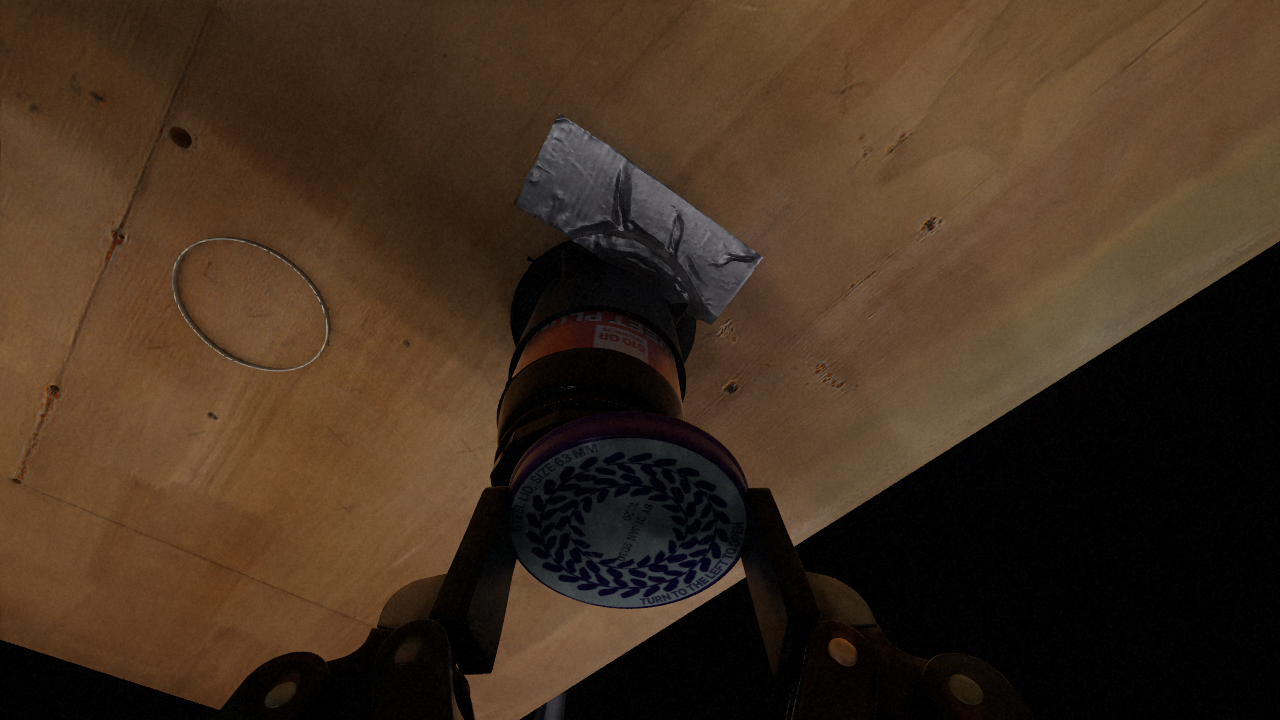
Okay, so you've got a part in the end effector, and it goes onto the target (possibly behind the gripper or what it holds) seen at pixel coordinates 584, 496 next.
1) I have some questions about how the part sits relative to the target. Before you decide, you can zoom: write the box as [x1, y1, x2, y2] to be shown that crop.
[480, 210, 990, 720]
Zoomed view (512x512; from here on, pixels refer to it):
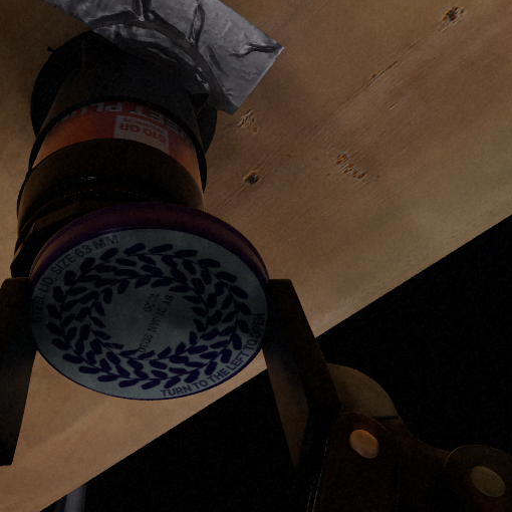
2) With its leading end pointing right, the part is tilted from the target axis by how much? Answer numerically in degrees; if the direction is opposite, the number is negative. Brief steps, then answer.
Leading end at (149, 300)
10 mm back along its center line: (148, 329)
If it were straight, that would be at (149, 329)
The difference has a component of 0.6 px left
At about 3.84 px/mm, that's 0.6 / 3.84 = 0.2 mm
Its rear end leans asin(0.2 / 10) = 1° that way, so its leading end points right
=> 1
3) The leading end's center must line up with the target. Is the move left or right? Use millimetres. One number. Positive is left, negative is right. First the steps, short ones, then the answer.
Leading end at (149, 300), target at (105, 287)
Gap along the axis ≈ 13.9 mm
Pushed straight on, it lands at (149, 265)
Its miss has a component of 42.8 px right
Scale that way ≈ 3.22 px/mm
Offset = 42.8 / 3.22 = 13.3 mm
=> 13.3
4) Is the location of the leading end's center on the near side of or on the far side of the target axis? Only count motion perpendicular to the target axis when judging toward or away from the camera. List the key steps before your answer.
Leading end at (149, 300), target at (105, 287)
Gap along the axis ≈ 13.9 mm
Pushed straight on, it lands at (149, 265)
Its miss has a component of 24.0 px to the near side
Scale that way ≈ 2.4 px/mm
Offset = 24.0 / 2.4 = 10.0 mm
=> Near side
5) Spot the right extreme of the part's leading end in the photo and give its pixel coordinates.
(268, 306)
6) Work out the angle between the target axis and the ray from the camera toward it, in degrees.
46°
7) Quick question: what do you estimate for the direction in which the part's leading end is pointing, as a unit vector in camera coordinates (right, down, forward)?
[-0.01, -0.46, 0.89]
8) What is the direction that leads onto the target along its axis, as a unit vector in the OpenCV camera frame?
[-0.02, -0.48, 0.88]
